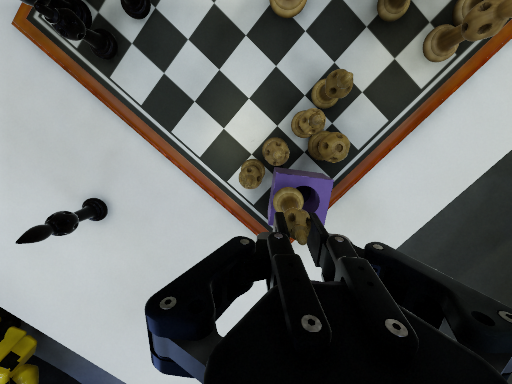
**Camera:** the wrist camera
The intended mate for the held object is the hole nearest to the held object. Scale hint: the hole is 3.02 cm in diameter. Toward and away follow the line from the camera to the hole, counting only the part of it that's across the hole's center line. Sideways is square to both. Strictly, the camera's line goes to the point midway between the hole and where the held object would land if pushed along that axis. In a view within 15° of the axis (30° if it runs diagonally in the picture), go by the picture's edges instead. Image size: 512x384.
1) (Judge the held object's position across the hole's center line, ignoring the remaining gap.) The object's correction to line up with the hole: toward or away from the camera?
Away
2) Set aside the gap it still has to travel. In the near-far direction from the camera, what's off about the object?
It's too near the camera.
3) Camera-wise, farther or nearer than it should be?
Nearer
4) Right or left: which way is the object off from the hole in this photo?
It's off to the left.
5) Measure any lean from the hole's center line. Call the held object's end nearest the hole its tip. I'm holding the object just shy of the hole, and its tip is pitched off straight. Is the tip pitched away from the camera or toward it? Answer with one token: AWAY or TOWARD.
TOWARD
